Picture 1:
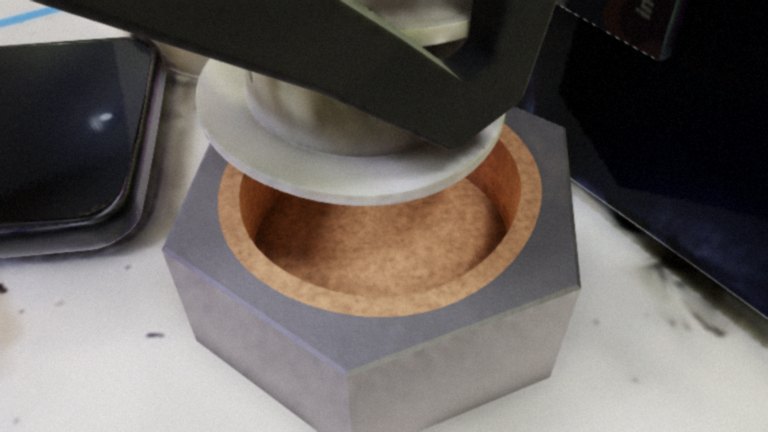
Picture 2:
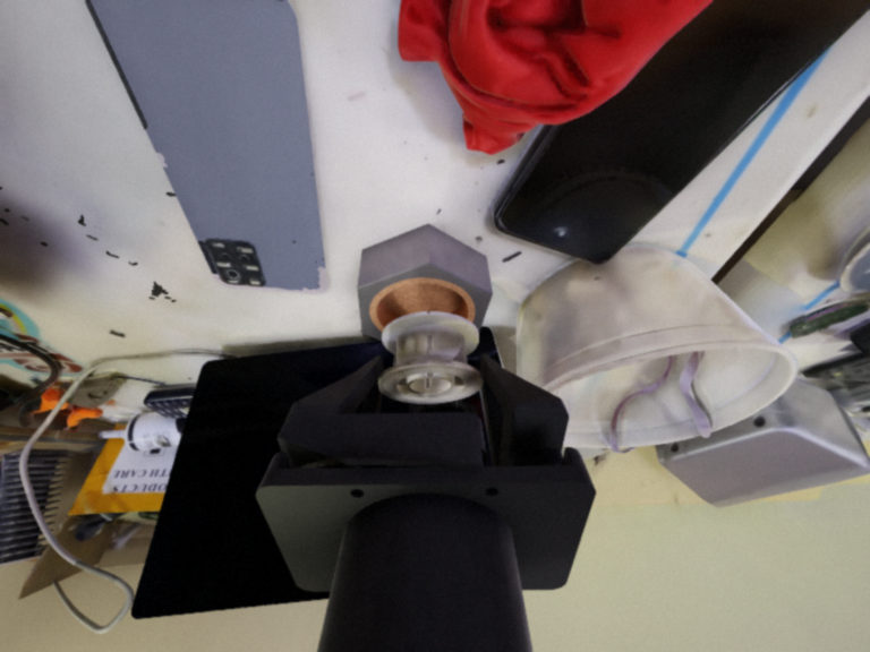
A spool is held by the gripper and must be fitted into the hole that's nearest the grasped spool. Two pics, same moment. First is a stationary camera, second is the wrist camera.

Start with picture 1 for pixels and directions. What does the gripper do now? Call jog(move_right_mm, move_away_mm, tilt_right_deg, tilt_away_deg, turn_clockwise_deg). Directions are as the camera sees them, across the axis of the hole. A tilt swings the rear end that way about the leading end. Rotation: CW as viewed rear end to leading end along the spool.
jog(4.8, -2.6, -5, -1, 0)
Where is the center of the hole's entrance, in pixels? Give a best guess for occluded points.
[380, 181]
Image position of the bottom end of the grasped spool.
[354, 98]
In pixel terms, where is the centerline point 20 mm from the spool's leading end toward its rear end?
[360, 2]
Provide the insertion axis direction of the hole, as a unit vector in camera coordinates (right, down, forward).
[0.00, 0.68, 0.73]
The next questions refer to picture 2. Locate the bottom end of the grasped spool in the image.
[431, 338]
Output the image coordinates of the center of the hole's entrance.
[423, 315]
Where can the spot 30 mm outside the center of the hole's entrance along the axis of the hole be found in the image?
[424, 356]
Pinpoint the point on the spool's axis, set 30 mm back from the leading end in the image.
[431, 385]
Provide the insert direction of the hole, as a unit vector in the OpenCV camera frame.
[-0.03, -0.80, 0.59]
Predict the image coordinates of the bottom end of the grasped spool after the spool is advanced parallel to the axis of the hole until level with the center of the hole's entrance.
[430, 312]
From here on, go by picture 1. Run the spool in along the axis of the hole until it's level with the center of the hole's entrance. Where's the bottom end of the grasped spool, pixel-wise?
[357, 173]
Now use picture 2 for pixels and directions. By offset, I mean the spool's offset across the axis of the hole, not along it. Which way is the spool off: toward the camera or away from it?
Toward the camera, 3.1 mm.
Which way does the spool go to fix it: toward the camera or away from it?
Away from the camera, 3.1 mm.
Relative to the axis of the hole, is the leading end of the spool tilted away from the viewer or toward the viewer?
toward
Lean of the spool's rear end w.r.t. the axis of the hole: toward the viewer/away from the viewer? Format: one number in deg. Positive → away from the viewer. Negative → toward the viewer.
+5
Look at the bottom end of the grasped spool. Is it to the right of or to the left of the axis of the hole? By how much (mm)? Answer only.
right, 4.5 mm
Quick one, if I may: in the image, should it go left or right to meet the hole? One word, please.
left
